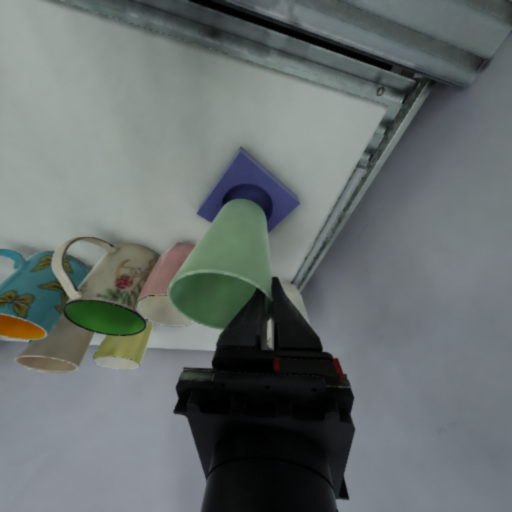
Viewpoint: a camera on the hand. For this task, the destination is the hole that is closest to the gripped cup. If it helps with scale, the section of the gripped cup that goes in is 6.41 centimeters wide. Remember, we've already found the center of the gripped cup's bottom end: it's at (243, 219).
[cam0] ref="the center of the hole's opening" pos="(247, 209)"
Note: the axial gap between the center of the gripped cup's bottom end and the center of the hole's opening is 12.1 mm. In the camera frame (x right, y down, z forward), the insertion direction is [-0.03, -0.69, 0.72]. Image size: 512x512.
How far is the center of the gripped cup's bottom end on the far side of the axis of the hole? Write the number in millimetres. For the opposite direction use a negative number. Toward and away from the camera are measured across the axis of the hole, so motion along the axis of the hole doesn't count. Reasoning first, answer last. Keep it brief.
Leading end at (243, 219), hole at (247, 209)
Gap along the axis ≈ 12.1 mm
Pushed straight in, it lands at (243, 214)
Its miss has a component of 5.6 px further from the camera
Scale that way ≈ 0.66 px/mm
Offset = 5.6 / 0.66 = 8.5 mm
So: 8.5

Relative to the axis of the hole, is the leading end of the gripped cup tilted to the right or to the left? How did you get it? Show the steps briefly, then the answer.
Leading end at (243, 219)
50 mm back along its center line: (236, 244)
If it were straight, that would be at (242, 244)
The difference has a component of 5.7 px to the left
At about 0.9 px/mm, that's 5.7 / 0.9 = 6.3 mm
Its tail end leans asin(6.3 / 50) = 7° that way, so its leading end points to the right
So: right

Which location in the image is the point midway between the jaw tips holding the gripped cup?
(270, 289)

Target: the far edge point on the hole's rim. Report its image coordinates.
(246, 229)

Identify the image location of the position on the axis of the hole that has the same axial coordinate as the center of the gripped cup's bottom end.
(247, 213)
